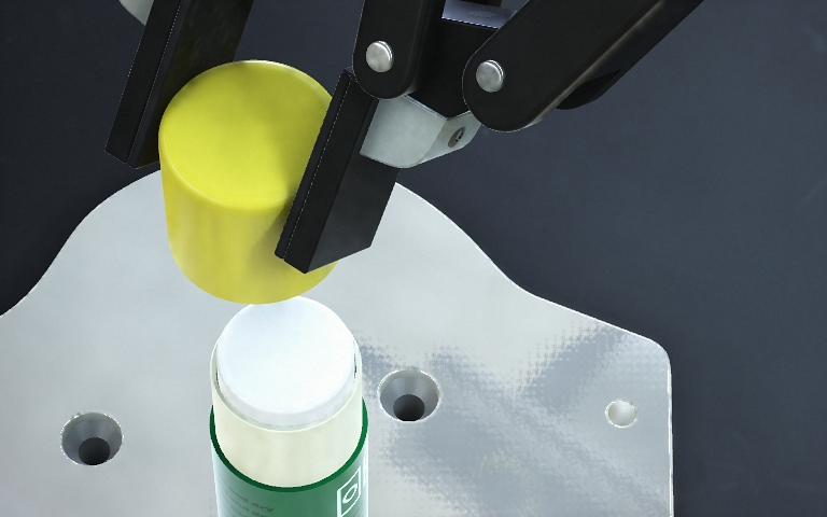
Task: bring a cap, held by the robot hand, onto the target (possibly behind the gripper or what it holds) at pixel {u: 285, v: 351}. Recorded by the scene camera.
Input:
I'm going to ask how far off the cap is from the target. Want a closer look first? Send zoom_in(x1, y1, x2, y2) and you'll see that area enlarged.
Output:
zoom_in(0, 80, 410, 490)
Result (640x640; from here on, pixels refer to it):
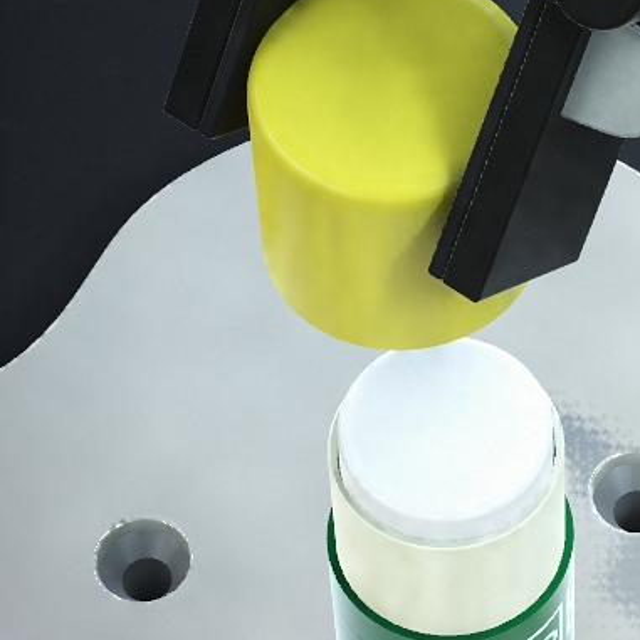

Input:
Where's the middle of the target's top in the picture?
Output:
[444, 424]

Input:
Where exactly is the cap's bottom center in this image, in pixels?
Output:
[402, 233]

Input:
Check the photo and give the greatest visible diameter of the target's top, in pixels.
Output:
215 px

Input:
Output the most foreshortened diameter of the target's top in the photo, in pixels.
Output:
183 px

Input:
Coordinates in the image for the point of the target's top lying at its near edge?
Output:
[450, 518]

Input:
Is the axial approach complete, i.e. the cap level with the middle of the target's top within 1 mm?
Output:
No

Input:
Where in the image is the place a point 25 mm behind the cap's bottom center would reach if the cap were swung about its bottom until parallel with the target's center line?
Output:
[394, 104]

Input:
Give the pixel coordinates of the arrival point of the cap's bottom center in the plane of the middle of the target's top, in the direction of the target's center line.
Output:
[408, 327]

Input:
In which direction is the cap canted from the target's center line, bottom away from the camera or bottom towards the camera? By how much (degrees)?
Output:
Towards, 1 degree

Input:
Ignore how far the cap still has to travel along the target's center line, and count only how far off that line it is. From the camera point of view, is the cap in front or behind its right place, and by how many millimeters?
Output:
Behind, 13.2 mm

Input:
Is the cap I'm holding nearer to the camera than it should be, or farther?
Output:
It's farther than it should be.

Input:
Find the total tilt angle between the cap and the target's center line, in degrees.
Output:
1 degree
